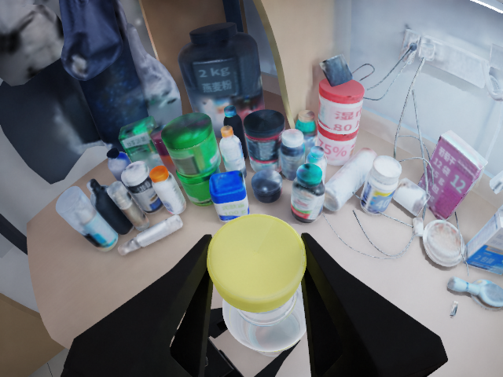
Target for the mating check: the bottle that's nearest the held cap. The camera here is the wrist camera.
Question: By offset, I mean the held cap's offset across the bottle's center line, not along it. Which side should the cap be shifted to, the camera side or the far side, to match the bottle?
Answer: The far side, 3 mm.

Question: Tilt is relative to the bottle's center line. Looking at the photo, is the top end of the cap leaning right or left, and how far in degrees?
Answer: Right, 6°
